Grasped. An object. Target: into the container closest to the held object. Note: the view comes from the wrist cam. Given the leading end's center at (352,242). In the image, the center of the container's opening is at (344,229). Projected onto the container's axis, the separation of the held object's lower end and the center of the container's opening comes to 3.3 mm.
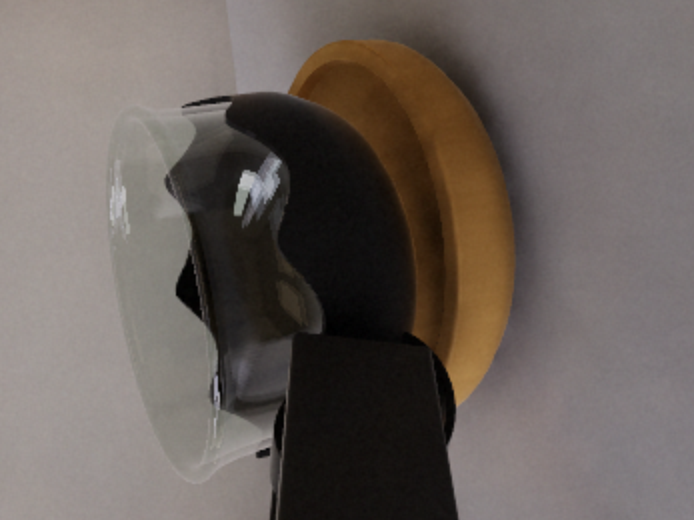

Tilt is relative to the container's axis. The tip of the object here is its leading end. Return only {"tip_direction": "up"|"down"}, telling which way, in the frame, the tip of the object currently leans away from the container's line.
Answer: {"tip_direction": "up"}
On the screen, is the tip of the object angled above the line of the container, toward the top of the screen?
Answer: Yes
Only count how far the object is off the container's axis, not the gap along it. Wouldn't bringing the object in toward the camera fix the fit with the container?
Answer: No
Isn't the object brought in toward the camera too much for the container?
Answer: Yes
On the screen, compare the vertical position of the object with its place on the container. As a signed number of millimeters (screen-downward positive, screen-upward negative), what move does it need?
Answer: -3.3 mm
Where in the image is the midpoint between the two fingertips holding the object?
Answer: (348,427)
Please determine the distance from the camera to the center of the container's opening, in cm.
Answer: 19.5 cm
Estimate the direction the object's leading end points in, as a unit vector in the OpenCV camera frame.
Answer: [0.89, -0.12, 0.44]
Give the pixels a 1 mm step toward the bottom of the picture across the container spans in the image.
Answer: 4.1
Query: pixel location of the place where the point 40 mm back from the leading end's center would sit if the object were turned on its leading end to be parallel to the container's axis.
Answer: (184,266)
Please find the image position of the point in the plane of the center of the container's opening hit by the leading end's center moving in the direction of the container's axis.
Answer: (364,240)
